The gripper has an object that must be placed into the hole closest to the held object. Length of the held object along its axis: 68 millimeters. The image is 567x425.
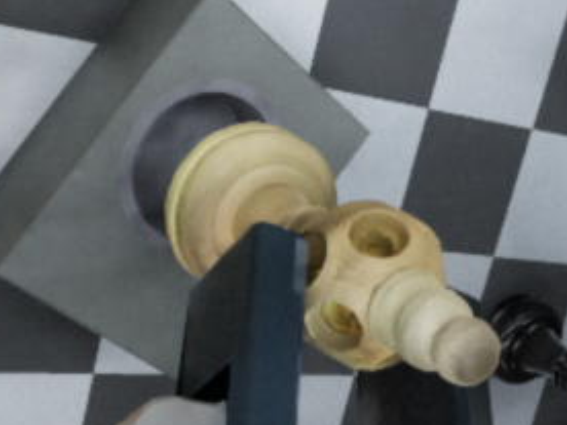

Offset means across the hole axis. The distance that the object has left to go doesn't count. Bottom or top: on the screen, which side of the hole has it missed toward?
top

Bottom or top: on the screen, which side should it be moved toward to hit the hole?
bottom

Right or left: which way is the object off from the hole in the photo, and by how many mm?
Left, 7 mm

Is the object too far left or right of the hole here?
left

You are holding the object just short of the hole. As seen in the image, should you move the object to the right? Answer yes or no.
Yes

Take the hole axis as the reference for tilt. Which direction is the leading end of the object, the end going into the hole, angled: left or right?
right

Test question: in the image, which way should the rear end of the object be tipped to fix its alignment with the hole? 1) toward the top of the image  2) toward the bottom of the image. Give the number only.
2

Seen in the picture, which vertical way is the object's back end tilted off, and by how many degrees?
Up, 3°

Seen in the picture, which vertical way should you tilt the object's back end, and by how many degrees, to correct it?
Down, 3°
